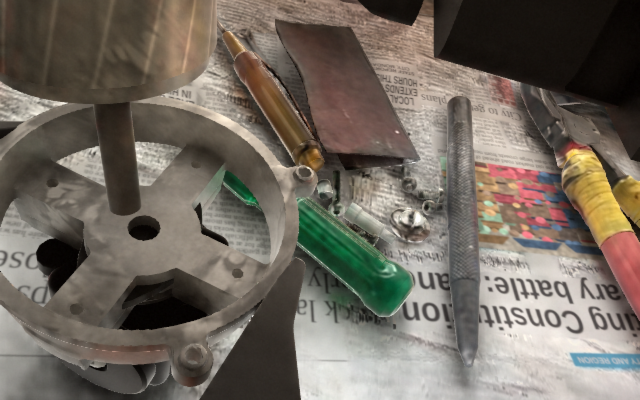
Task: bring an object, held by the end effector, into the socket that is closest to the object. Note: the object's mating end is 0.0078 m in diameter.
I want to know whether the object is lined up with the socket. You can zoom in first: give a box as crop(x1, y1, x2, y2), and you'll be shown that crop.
crop(0, 50, 200, 250)
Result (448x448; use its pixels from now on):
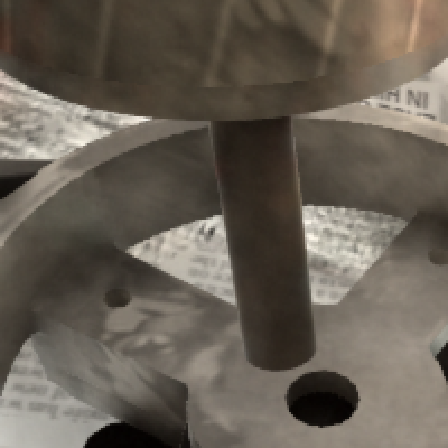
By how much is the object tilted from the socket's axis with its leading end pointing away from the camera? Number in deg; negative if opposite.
-12
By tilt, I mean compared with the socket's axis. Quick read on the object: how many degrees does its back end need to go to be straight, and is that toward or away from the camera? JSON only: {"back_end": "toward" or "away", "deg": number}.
{"back_end": "toward", "deg": 12}
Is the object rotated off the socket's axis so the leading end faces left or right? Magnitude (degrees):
Right, 6°
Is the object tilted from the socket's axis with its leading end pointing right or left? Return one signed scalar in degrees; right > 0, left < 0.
6
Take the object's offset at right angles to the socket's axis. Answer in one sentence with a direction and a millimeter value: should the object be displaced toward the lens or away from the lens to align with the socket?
It should be displaced 0.8 mm away from the lens.
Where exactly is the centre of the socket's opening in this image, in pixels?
(322, 398)
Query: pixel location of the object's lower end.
(280, 348)
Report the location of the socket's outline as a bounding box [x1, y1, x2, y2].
[286, 371, 358, 426]
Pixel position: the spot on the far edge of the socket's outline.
(323, 371)
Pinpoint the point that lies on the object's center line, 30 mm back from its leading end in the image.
(249, 110)
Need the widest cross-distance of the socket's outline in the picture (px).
71 px
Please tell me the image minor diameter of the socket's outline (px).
55 px
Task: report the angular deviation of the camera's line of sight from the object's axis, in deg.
51°
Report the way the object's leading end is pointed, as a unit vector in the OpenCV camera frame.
[-0.11, 0.78, 0.61]
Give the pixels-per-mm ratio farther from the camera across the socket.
6.7
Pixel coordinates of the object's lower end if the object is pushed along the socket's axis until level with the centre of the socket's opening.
(280, 403)
